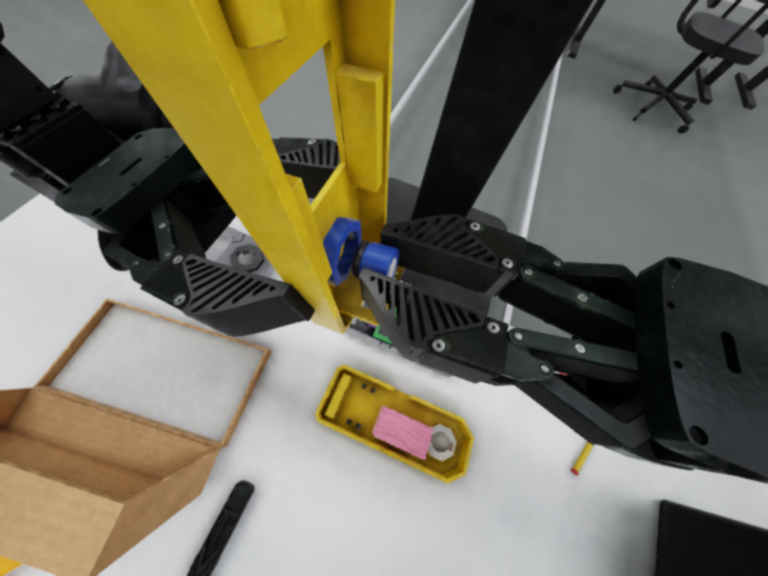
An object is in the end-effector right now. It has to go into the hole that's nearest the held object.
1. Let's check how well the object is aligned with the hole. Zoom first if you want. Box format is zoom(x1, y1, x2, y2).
zoom(310, 200, 410, 300)
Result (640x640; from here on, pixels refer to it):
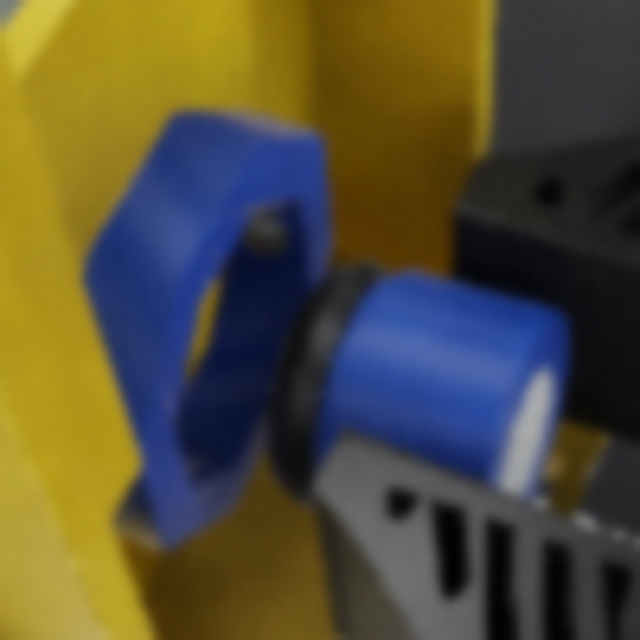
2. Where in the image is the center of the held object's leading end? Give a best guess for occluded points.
(314, 376)
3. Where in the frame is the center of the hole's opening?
(245, 344)
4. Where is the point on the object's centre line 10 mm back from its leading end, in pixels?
(421, 408)
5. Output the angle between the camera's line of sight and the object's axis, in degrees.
70.3
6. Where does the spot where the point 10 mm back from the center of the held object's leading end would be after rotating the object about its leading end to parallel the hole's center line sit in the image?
(422, 413)
